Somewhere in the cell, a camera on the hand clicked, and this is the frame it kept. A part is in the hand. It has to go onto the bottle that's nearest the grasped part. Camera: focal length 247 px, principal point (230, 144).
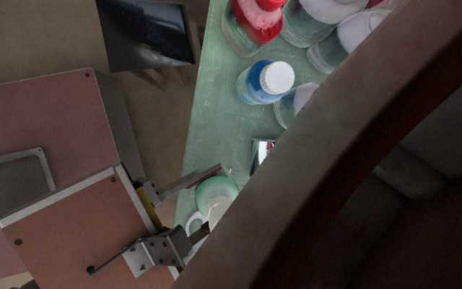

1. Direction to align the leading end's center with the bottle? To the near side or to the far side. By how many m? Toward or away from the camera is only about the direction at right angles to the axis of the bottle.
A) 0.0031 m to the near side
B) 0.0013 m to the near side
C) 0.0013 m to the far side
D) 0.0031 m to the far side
D

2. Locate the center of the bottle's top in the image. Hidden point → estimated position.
(222, 216)

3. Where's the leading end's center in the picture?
(228, 219)

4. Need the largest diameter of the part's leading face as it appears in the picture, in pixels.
40

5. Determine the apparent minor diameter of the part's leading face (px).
38

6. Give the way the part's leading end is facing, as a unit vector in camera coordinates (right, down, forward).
[-0.12, -0.06, 0.99]

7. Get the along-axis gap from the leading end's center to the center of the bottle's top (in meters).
0.0170

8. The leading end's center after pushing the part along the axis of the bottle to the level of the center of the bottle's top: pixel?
(225, 211)
